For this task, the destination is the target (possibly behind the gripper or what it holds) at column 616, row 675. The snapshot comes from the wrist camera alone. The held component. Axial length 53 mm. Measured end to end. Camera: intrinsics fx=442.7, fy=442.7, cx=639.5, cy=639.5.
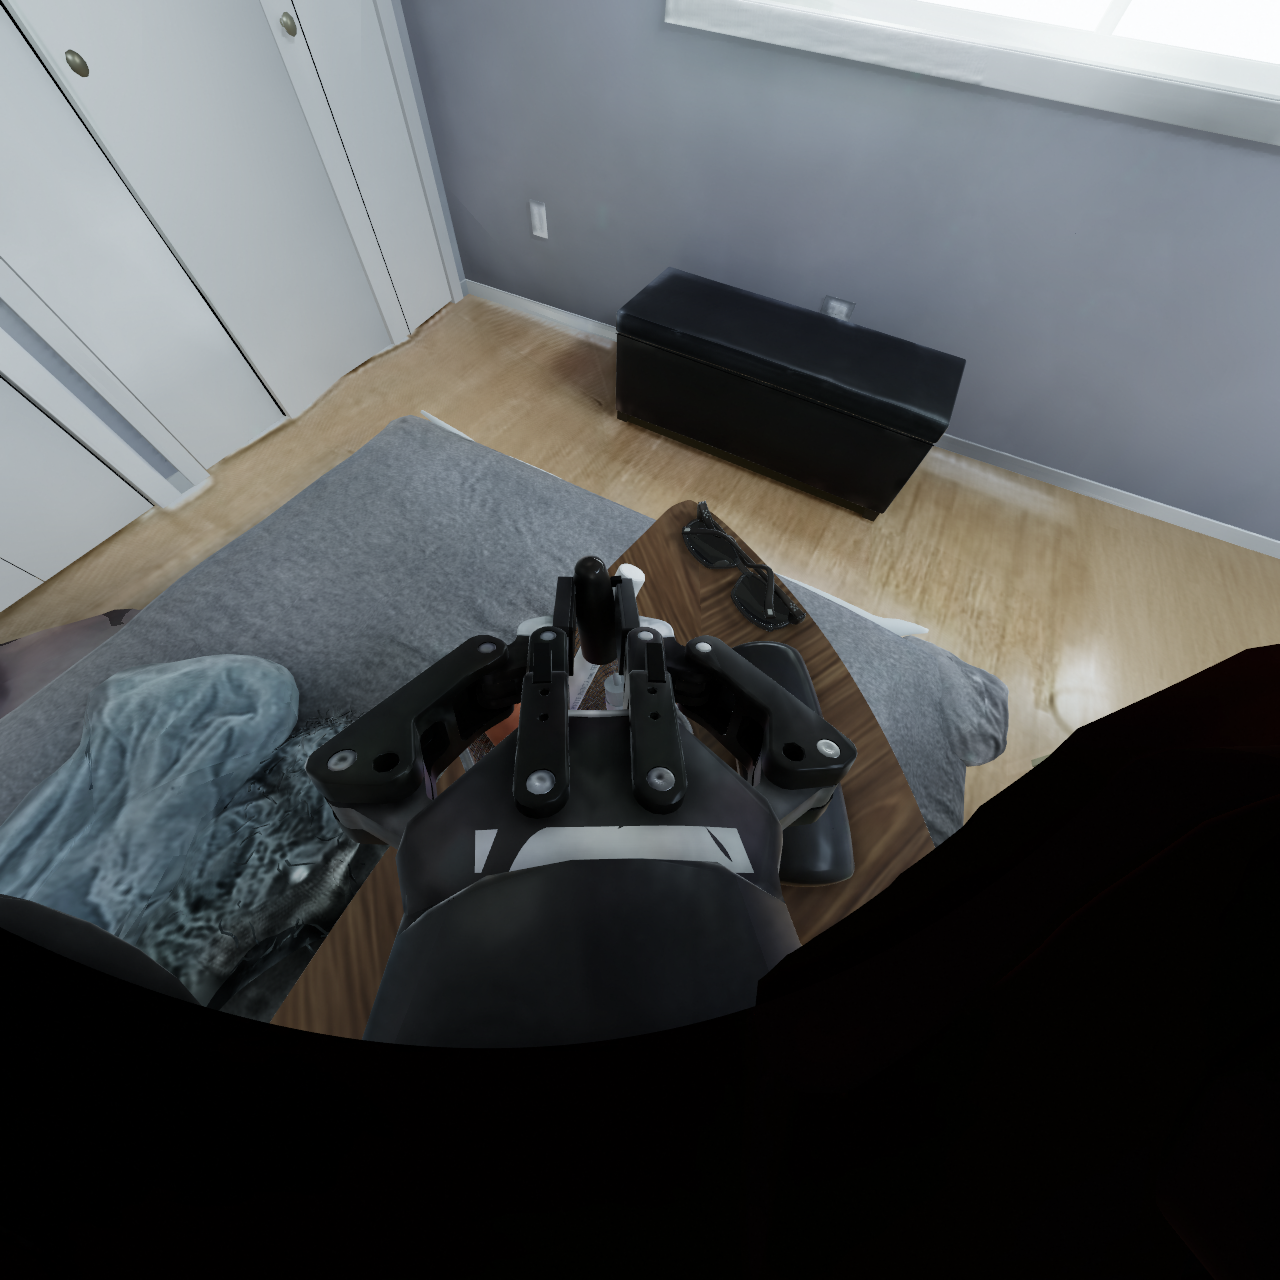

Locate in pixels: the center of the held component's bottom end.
(601, 649)

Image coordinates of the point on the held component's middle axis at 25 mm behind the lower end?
(596, 612)

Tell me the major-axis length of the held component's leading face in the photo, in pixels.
40

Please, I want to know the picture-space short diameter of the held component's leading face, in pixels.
30

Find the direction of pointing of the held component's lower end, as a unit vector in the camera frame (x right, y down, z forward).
[0.02, 0.66, 0.75]

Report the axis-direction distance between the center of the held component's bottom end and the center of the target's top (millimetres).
26.3

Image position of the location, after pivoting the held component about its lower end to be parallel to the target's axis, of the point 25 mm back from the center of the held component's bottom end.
(597, 621)

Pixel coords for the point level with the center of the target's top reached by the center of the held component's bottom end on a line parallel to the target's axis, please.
(604, 674)

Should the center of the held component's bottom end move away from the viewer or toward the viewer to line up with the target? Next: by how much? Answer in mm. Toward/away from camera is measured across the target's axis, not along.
1.3 mm toward

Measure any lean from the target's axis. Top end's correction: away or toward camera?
toward

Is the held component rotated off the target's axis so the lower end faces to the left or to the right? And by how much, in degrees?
1° right

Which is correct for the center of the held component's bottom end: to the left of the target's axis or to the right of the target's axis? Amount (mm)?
6.1 mm left

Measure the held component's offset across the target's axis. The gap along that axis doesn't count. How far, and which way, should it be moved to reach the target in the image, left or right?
6.1 mm right
